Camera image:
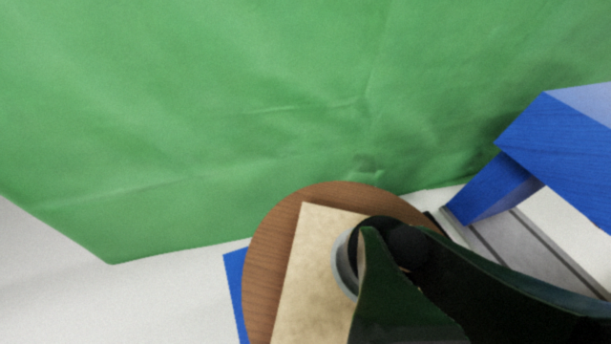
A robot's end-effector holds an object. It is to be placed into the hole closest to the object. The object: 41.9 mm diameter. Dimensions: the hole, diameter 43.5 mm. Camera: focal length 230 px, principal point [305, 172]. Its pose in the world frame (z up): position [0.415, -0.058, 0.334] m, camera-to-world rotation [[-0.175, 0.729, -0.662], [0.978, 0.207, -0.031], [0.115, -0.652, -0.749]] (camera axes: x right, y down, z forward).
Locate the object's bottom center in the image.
[378, 256]

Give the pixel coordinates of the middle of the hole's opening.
[370, 263]

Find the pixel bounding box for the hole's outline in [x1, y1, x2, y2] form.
[335, 230, 405, 303]

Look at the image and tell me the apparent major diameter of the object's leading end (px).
78 px

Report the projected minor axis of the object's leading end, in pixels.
67 px

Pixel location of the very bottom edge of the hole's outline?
[377, 303]

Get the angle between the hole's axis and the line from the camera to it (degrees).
29°

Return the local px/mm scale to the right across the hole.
1.6

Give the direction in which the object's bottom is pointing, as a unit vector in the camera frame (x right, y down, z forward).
[-0.02, 0.44, 0.90]

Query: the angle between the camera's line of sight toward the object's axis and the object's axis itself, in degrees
19°

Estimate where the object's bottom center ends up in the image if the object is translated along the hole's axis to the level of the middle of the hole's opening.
[374, 260]

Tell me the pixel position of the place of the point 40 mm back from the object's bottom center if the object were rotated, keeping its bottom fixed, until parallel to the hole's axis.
[408, 224]

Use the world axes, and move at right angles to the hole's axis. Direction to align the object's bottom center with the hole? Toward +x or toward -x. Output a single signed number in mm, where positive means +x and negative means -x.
2.4

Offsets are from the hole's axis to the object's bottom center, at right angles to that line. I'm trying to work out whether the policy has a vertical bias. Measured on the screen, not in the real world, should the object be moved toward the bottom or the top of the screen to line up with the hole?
Bottom

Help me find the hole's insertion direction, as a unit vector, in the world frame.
[0.00, 0.00, -1.00]

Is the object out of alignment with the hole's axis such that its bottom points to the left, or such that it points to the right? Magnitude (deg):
Right, 5°

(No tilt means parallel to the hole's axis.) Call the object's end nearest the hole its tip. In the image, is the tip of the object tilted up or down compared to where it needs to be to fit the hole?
up

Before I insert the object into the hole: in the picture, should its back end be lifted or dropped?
Lifted

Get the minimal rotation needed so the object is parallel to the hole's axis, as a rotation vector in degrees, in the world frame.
[-3, -16, 0]

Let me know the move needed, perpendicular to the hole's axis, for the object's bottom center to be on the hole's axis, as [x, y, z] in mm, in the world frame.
[2.4, -2.3, 0.0]

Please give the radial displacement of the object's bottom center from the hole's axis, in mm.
3.4 mm
